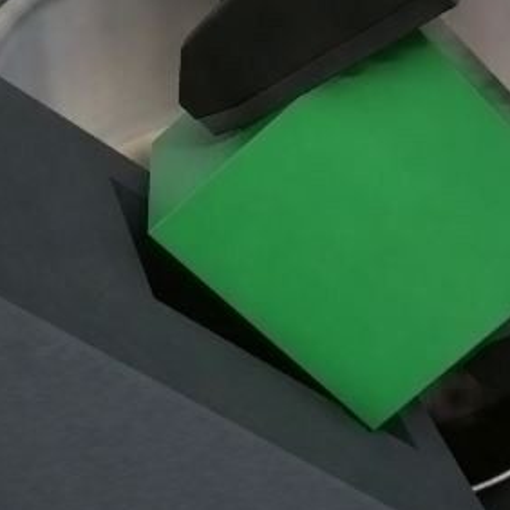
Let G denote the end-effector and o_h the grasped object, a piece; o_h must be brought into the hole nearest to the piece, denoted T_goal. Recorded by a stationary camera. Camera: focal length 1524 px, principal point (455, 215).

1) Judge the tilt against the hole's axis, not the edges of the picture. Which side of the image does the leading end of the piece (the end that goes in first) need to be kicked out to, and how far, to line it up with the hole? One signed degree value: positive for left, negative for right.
-8°

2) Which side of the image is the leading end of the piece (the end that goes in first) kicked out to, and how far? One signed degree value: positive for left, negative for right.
8°

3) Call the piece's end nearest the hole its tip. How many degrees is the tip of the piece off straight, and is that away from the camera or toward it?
2°, away from the camera

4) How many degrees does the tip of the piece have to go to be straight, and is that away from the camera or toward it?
2°, toward the camera

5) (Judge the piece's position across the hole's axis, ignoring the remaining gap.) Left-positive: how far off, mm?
2.6 mm

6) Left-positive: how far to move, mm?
-2.6 mm

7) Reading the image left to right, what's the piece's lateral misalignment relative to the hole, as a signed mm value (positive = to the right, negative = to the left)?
-2.6 mm

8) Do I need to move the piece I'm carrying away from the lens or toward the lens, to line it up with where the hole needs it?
I need to move it away from the lens.

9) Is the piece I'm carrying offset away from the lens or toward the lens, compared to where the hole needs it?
It's offset toward the lens.

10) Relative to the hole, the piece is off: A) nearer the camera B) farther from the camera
A
